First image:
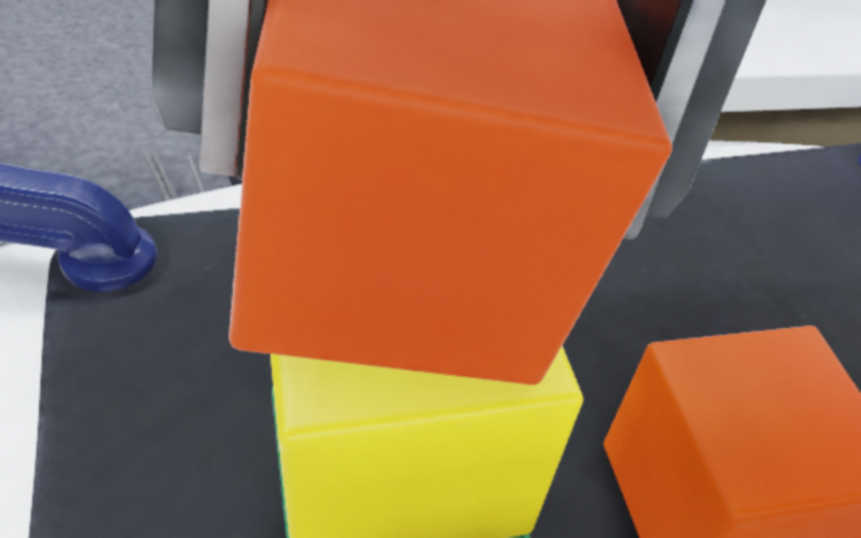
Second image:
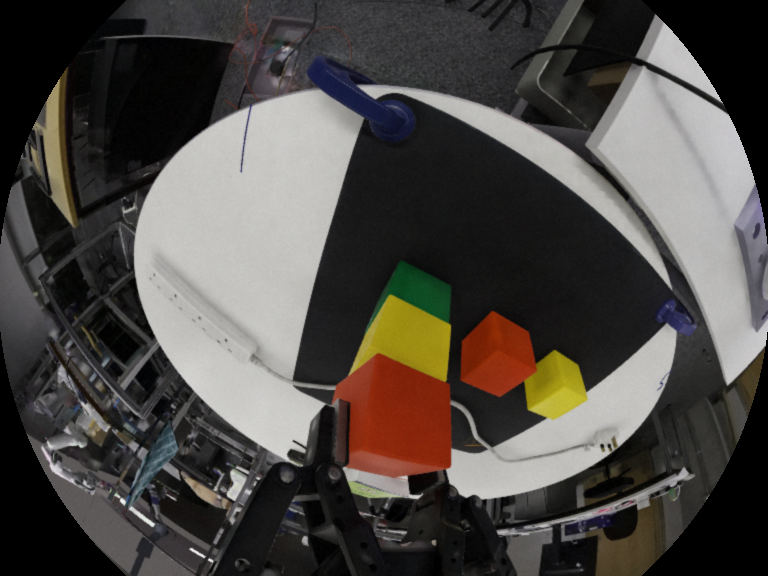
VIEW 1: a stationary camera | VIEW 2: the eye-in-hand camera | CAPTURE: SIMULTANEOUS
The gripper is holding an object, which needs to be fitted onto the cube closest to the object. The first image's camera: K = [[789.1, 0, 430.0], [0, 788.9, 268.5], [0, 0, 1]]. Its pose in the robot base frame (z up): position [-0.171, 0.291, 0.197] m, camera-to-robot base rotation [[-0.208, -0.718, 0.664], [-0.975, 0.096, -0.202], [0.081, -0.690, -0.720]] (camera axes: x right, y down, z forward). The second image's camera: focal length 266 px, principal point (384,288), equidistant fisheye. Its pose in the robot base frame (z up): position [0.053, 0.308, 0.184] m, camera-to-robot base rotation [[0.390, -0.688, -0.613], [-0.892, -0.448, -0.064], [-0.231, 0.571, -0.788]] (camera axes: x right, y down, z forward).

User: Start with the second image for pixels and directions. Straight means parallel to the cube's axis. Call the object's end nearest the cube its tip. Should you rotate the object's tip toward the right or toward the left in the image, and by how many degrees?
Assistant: Toward the right, 8°
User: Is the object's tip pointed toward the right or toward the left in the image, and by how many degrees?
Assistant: Toward the left, 8°
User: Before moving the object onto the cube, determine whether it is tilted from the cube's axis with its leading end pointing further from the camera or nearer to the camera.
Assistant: nearer
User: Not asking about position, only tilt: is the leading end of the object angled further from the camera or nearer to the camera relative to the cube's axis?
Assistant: nearer
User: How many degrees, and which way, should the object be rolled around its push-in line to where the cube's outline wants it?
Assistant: 11° counterclockwise.
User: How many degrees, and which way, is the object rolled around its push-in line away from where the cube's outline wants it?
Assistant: 11° clockwise.
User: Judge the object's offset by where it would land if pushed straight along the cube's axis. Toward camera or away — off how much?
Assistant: 6.8 mm toward the camera.
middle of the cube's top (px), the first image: (409,301)
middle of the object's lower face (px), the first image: (391,258)
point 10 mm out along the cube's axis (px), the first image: (413,261)
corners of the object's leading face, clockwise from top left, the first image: (265,148), (511,188), (541,391), (226,354)
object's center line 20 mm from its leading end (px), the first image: (415,172)
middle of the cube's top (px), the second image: (391,385)
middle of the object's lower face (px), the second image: (390,385)
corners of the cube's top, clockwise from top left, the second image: (369,347), (447,382), (408,412), (344,385)
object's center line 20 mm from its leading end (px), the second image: (387,416)
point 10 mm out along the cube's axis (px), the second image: (388,398)
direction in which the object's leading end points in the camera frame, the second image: [0.11, -0.65, 0.75]
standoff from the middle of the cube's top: 4.5 mm
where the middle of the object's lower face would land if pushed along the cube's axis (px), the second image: (392,379)
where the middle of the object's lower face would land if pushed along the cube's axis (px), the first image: (389,276)
